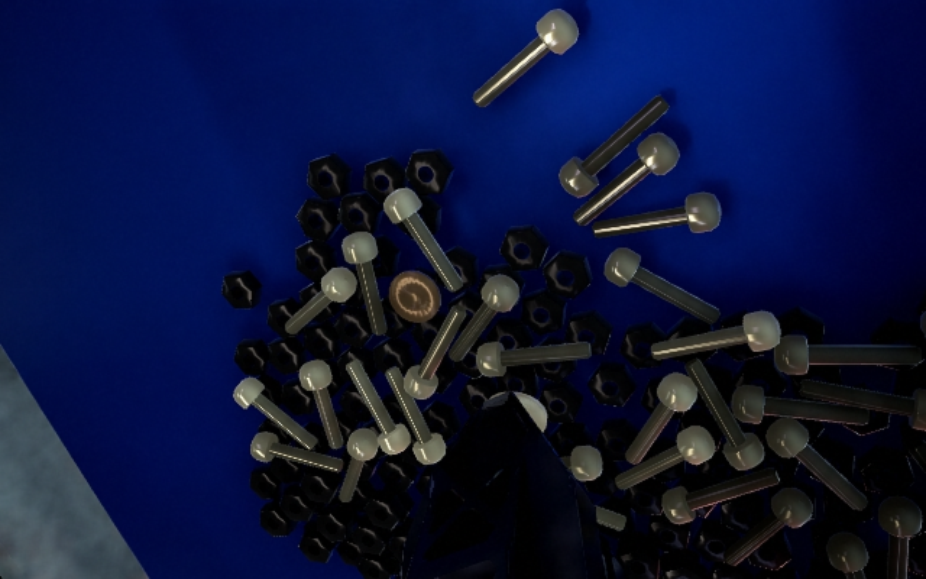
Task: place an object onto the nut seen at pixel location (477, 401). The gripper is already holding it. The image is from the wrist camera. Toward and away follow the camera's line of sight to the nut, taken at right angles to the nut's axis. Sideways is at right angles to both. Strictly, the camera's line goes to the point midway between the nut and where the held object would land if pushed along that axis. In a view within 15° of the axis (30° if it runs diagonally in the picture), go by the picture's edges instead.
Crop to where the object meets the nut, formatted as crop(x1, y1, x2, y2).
crop(410, 280, 630, 500)
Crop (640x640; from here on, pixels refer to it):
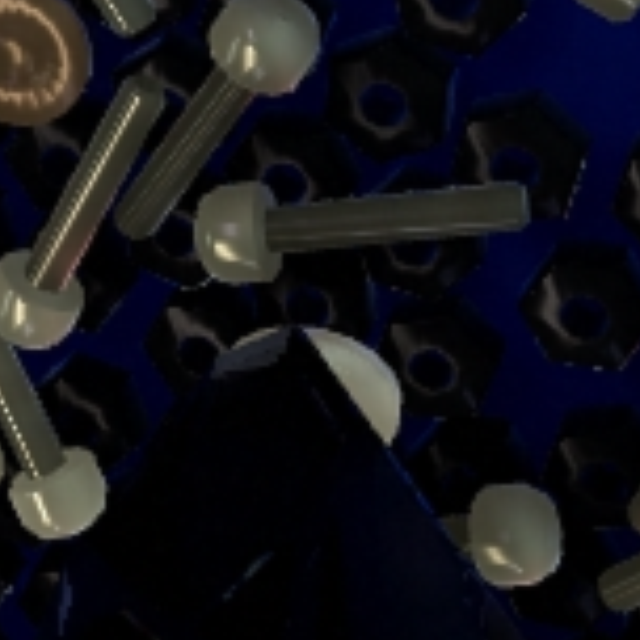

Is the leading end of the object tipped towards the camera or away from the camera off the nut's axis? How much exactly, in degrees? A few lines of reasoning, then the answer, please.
Leading end at (309, 389)
10 mm back along its center line: (285, 517)
If it were straight, that would be at (263, 477)
The difference has a component of 28.7 px away from the camera
At about 13.48 px/mm, that's 28.7 / 13.48 = 2.1 mm
Its back end leans asin(2.1 / 10) = 12° that way, so its leading end points towards the camera
Answer: Towards, 12°

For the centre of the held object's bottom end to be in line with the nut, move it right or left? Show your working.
Leading end at (309, 389), nut at (199, 355)
Gap along the axis ≈ 3.6 mm
Pushed straight on, it lands at (324, 360)
Its miss has a component of 111.1 px right
Scale that way ≈ 15.57 px/mm
Offset = 111.1 / 15.57 = 7.1 mm
Answer: Left

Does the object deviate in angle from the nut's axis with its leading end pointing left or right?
Left

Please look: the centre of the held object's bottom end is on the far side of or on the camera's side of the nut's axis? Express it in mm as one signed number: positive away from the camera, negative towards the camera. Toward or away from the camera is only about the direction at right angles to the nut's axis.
-4.6
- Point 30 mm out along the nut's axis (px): (25, 636)
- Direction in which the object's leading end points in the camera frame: [0.19, -0.64, 0.74]
